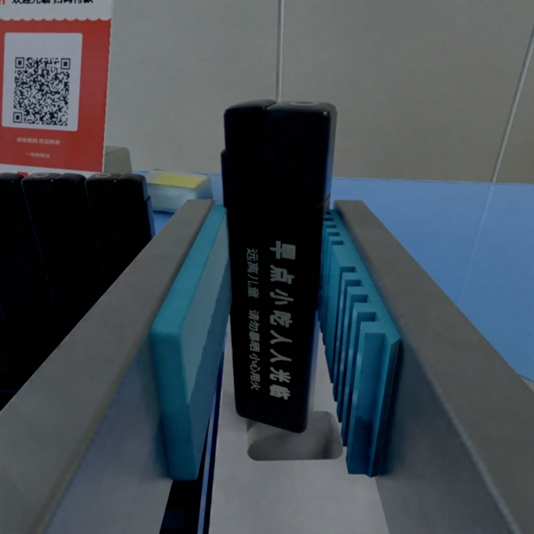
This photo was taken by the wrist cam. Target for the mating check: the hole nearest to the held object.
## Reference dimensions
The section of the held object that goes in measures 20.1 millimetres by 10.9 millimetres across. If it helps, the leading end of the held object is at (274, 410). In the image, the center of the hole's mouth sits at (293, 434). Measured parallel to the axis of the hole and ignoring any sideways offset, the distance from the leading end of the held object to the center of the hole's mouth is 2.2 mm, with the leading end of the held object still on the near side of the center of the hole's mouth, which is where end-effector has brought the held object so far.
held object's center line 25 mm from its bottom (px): (275, 339)
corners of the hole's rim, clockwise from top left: (246, 412), (334, 410), (345, 459), (246, 461)
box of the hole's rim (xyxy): [246, 410, 345, 461]
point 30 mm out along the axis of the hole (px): (299, 342)
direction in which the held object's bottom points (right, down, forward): [0.00, 0.87, 0.50]
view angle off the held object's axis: 40.4°
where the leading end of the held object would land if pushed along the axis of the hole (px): (274, 416)
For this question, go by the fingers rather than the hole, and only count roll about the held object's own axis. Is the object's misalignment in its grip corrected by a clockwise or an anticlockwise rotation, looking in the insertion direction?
Anticlockwise
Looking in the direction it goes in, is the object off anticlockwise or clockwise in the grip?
clockwise
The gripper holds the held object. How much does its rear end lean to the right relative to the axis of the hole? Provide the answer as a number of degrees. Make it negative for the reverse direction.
-1.0
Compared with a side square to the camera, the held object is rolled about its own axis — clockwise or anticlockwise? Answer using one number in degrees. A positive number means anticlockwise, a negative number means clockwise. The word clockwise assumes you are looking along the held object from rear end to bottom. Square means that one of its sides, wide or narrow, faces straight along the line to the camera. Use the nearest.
-18.1
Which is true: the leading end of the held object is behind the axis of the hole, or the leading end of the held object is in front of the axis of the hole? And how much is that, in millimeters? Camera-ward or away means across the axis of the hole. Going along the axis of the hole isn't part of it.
5.3 mm behind
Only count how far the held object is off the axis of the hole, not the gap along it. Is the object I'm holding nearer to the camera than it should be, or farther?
It's farther than it should be.
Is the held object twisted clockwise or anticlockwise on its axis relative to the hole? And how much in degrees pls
21.6° clockwise
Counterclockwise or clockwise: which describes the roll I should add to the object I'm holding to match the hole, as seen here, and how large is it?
Counterclockwise, 21.6°.
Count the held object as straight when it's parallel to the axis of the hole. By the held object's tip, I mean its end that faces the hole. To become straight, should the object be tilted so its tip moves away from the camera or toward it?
It should be tilted so its tip moves toward the camera.
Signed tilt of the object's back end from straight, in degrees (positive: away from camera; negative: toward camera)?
-2.4°
